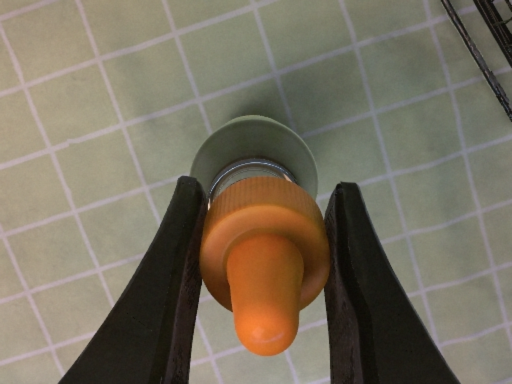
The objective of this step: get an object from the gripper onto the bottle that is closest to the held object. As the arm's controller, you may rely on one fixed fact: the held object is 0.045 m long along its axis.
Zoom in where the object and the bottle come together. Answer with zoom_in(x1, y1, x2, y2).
zoom_in(160, 100, 430, 370)
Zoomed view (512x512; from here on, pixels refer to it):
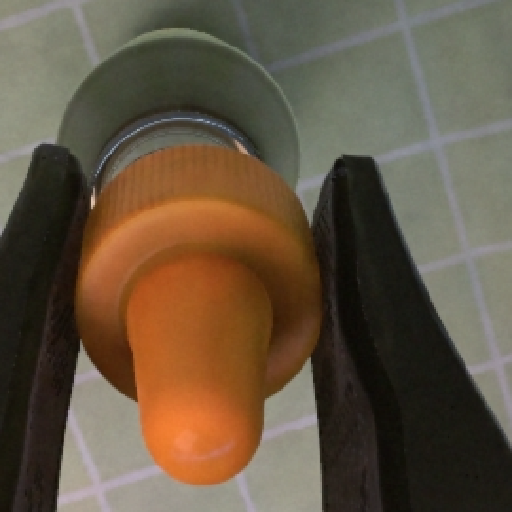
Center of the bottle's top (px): (180, 208)
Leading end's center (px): (197, 250)
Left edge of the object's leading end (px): (83, 250)
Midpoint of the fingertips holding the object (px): (199, 192)
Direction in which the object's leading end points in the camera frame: [0.00, -0.34, 0.94]
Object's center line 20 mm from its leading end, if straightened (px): (202, 295)
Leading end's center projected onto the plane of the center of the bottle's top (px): (192, 207)
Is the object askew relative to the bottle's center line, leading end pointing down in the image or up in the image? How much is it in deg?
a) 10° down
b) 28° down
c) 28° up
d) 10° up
d
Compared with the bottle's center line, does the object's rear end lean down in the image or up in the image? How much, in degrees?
10° down
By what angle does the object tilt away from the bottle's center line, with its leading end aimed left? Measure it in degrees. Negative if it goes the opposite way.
-1
